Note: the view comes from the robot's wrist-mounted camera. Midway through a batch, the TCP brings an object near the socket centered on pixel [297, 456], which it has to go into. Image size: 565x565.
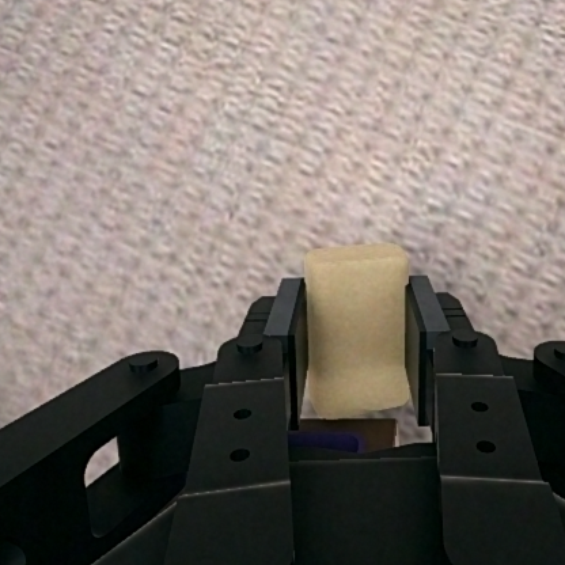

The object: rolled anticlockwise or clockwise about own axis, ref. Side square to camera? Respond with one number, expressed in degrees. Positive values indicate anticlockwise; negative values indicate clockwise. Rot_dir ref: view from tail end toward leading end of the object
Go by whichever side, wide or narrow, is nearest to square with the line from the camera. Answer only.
16

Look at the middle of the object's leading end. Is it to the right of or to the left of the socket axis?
right

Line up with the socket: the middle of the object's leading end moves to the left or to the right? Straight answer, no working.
left

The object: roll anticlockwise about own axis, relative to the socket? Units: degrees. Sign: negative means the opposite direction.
23

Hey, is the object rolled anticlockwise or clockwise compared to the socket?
anticlockwise

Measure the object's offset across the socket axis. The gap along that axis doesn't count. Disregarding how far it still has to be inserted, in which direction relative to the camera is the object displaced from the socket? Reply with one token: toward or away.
away

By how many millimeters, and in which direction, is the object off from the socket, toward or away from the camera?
19.6 mm away from the camera

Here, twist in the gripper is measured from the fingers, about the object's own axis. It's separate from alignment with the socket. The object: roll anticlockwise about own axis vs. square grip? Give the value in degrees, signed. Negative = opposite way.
15

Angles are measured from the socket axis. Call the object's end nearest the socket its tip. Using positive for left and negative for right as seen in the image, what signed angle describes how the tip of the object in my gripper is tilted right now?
3°

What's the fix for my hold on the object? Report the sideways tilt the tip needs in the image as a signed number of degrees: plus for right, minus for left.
3°

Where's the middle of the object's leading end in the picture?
[358, 400]

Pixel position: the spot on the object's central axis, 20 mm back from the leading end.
[357, 331]

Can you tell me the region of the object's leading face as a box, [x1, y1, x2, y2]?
[310, 380, 408, 422]

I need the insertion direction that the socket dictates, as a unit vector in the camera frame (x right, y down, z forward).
[0.06, 0.98, 0.20]

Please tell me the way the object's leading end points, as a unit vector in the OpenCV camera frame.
[0.00, 0.98, 0.22]

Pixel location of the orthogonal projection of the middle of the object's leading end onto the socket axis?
[297, 453]

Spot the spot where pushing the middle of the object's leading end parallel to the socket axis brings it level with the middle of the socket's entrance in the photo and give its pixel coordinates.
[358, 403]

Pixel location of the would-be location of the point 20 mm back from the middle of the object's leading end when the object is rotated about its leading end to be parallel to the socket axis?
[353, 330]
